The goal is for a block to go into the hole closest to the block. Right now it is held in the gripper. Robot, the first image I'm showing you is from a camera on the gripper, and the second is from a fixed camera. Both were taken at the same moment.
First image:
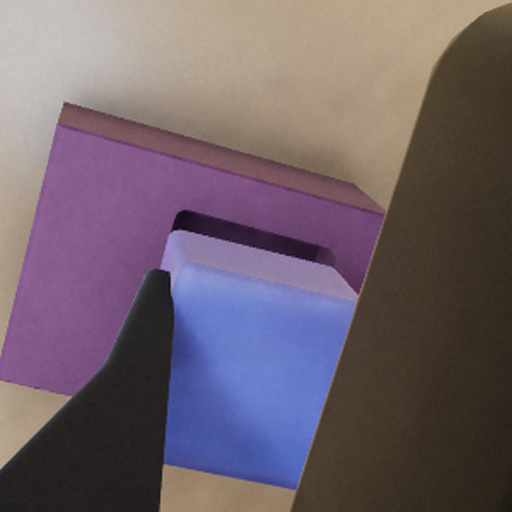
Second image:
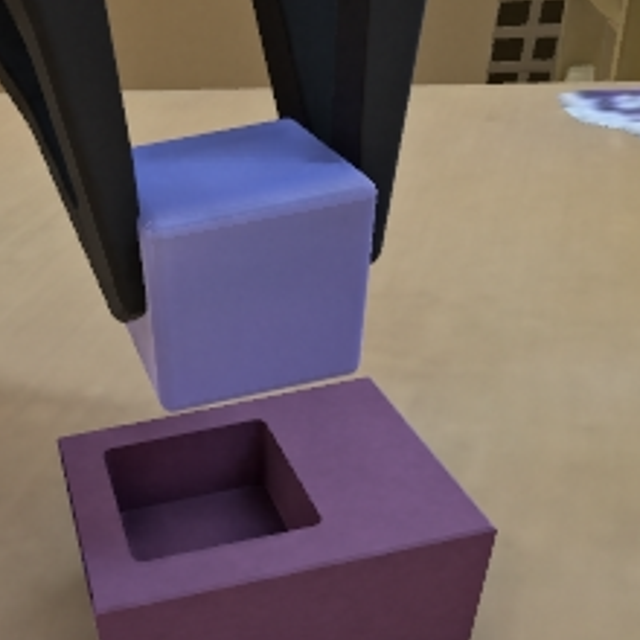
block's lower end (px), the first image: (231, 333)
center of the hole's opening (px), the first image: (234, 312)
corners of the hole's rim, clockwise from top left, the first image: (177, 207), (339, 251), (287, 410), (131, 373)
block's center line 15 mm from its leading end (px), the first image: (242, 361)
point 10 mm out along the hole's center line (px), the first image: (240, 328)
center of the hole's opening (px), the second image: (204, 484)
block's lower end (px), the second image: (232, 347)
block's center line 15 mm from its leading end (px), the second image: (229, 249)
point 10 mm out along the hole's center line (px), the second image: (201, 436)
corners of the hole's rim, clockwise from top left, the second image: (101, 450), (263, 417), (325, 523), (133, 564)
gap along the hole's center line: 27.2 mm
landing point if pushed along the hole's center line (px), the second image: (236, 490)
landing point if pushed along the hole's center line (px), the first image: (215, 288)
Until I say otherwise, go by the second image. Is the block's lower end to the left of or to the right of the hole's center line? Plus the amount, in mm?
5.6 mm right
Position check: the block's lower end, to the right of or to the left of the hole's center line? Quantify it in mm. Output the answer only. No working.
5.6 mm right
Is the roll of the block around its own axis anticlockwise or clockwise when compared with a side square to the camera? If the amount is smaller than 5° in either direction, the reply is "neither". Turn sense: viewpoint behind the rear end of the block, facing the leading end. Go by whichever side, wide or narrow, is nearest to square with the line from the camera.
anticlockwise
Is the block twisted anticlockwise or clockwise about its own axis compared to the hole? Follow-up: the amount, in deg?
1° anticlockwise
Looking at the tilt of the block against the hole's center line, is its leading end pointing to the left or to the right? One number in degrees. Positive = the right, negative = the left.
0
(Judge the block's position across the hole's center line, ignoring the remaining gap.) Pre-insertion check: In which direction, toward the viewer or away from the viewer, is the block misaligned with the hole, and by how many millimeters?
Toward the viewer, 2.5 mm
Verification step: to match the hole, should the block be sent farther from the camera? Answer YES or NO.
YES
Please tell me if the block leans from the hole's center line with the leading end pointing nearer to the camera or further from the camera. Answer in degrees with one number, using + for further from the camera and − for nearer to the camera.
1
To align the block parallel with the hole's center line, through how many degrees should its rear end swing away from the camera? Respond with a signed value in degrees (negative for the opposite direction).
1
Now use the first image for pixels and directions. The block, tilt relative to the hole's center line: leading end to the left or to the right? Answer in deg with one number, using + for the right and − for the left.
-1
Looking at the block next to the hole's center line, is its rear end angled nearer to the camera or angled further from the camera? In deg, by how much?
1° nearer
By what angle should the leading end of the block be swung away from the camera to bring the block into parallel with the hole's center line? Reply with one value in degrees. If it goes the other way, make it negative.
-1
